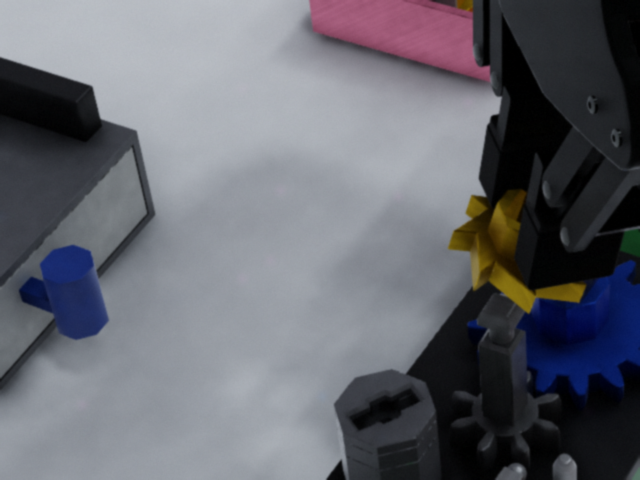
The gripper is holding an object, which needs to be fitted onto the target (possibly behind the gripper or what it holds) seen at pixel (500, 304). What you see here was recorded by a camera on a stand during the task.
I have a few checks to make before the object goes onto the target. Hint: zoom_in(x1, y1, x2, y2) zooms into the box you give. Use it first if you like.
zoom_in(390, 140, 640, 390)
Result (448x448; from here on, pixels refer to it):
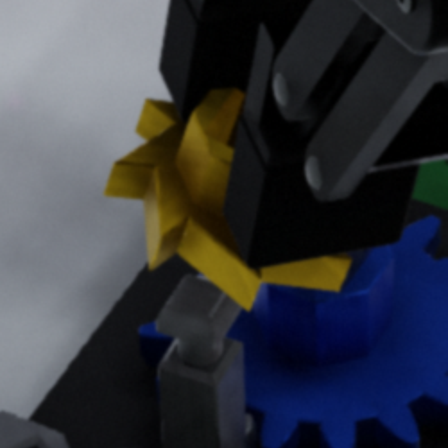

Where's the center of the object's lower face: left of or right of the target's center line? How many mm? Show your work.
Lower end at [234, 211], target at [198, 294]
Gap along the axis ≈ 14.5 mm
Pushed straight on, it lands at [237, 296]
Its miss has a component of 39.1 px right
Scale that way ≈ 8.4 px/mm
Offset = 39.1 / 8.4 = 4.7 mm
Final answer: Right, 4.7 mm

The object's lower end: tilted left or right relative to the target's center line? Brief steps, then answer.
Lower end at [234, 211]
10 mm back along its center line: [257, 152]
If it were straight, that would be at [232, 149]
The difference has a component of 24.1 px right
At about 8.81 px/mm, that's 24.1 / 8.81 = 2.7 mm
Its tail end leans asin(2.7 / 10) = 16° that way, so its lower end points left
Final answer: Left

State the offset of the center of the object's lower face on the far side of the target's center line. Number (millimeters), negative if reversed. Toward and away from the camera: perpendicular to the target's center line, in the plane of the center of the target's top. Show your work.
Lower end at [234, 211], target at [198, 294]
Gap along the axis ≈ 14.5 mm
Pushed straight on, it lands at [237, 296]
Its miss has a component of 3.3 px toward the camera
Scale that way ≈ 6.06 px/mm
Offset = 3.3 / 6.06 = 0.5 mm
Final answer: -0.5

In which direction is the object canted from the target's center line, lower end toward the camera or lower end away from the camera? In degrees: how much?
Away, 1°

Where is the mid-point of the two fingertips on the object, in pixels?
[275, 159]

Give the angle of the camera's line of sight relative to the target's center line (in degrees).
44°

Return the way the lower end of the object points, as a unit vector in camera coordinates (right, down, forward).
[-0.18, 0.68, 0.71]

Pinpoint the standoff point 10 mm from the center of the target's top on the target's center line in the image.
[195, 236]

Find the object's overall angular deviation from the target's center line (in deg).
16°
